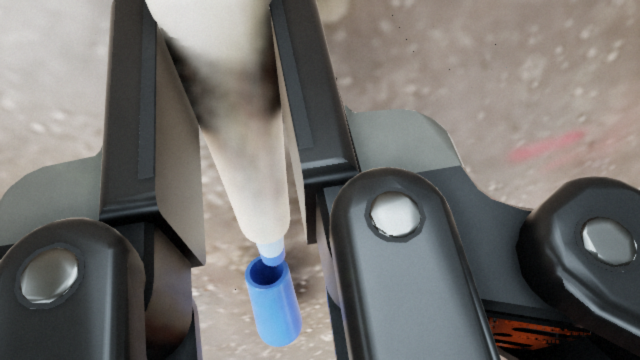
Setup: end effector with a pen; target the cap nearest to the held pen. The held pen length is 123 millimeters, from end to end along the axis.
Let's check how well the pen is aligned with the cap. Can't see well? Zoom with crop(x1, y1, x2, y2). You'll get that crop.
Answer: crop(240, 170, 350, 280)
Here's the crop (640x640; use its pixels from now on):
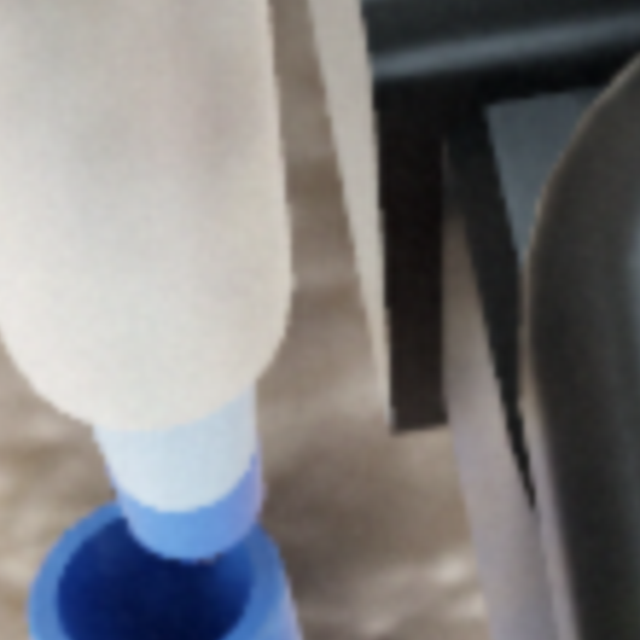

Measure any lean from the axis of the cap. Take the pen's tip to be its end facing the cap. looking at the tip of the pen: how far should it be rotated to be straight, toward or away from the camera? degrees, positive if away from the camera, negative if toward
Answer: -12.7°

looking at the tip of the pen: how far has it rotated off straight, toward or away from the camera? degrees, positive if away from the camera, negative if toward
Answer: +12.7°
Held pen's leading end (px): (206, 550)
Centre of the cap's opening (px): (154, 587)
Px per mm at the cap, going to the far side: 14.1
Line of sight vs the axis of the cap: 37.5°
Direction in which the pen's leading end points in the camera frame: [0.01, 0.59, 0.80]
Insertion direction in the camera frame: [0.06, 0.75, 0.66]
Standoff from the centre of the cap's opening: 2.2 mm
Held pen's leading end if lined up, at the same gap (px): (148, 563)
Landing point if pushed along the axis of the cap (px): (211, 573)
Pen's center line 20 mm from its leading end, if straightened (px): (152, 310)
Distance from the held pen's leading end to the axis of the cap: 3.3 mm
